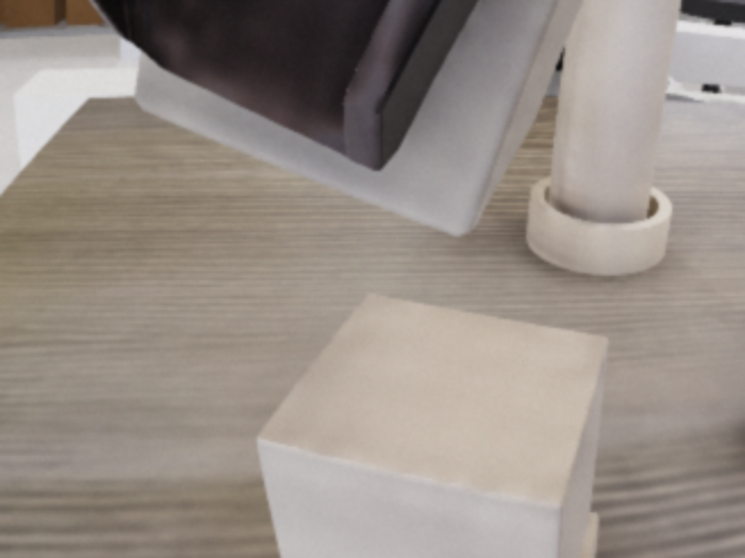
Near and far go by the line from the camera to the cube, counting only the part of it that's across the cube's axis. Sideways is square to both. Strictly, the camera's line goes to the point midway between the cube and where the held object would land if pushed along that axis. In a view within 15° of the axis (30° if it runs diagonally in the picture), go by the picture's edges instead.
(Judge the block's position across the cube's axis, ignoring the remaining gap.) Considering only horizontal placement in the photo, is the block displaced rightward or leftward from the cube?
It's displaced leftward.
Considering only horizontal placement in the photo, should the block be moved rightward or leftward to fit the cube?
It should be moved rightward.
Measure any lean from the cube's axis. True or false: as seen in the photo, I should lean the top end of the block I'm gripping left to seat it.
True
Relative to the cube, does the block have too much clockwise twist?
No.
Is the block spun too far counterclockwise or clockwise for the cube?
Counterclockwise
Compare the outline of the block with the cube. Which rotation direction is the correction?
Clockwise
